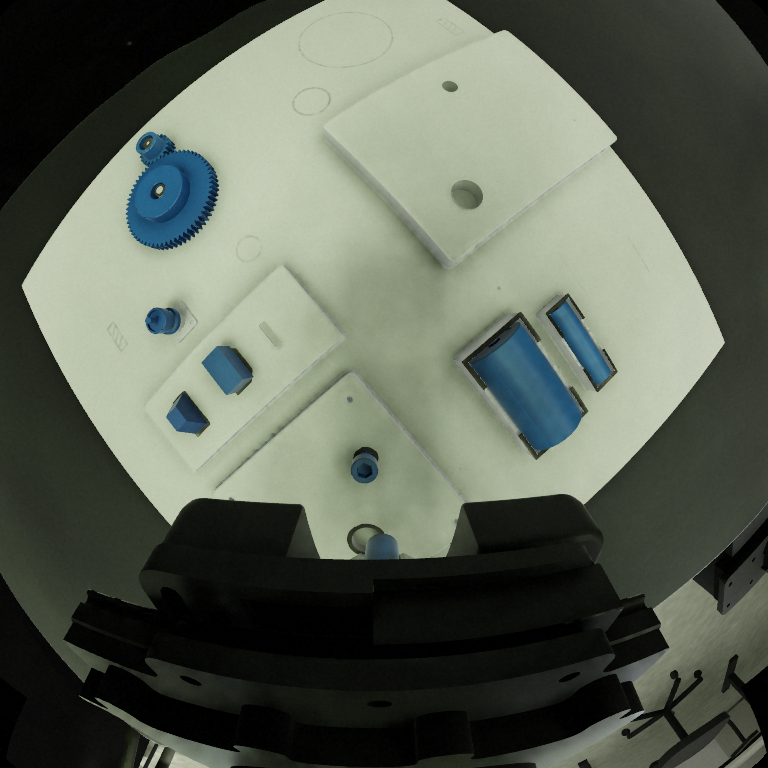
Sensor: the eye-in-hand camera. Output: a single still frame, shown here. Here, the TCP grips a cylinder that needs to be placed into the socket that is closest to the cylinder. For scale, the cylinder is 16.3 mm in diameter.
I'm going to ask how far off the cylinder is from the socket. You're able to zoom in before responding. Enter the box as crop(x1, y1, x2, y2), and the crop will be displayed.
crop(320, 490, 430, 600)
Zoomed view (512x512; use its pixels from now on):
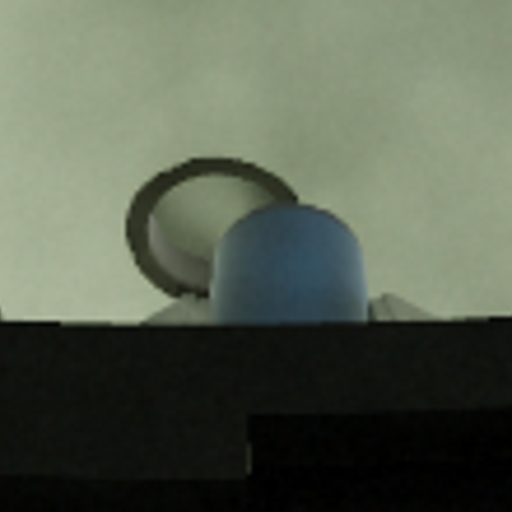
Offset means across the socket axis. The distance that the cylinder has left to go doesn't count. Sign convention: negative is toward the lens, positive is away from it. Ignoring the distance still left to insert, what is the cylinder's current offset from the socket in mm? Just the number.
-8.6
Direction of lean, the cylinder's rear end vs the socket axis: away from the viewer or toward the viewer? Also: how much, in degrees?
Toward, 5°
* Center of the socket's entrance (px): [218, 235]
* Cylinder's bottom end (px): [289, 267]
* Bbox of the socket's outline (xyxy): [147, 174, 289, 293]
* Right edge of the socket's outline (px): [290, 237]
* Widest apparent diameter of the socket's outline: 143 px
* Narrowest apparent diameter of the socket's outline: 118 px
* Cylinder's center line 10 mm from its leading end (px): [290, 309]
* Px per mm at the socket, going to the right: 8.3
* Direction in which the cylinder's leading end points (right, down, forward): [-0.01, -0.02, 1.00]
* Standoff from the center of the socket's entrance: 20.7 mm
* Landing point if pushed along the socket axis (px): [288, 176]
